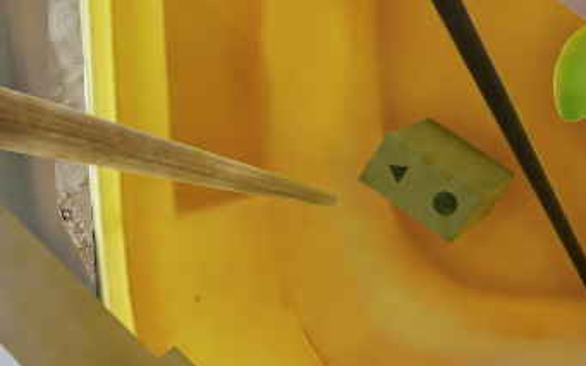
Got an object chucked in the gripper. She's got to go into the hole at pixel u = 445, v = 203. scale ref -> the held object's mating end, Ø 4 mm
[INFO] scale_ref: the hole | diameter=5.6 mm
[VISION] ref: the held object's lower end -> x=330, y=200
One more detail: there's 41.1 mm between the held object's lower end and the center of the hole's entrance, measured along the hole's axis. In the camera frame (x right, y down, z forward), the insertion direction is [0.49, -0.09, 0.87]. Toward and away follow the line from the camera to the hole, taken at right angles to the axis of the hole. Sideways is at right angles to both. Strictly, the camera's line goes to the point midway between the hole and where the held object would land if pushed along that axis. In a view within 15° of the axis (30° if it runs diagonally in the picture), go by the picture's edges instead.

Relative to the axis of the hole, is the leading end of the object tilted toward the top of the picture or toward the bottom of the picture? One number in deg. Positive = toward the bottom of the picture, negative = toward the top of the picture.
+8
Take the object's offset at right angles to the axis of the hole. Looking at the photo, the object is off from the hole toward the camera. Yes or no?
No
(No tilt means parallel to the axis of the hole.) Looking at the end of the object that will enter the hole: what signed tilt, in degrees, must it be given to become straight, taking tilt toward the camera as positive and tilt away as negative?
10°
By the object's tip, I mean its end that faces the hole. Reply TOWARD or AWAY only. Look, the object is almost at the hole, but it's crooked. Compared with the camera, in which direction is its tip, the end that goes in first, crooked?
AWAY
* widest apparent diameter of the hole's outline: 26 px
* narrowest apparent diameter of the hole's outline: 24 px
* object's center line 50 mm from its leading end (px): x=256, y=181
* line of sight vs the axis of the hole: 16°
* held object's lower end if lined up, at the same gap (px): x=394, y=235
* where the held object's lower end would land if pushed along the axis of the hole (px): x=387, y=173
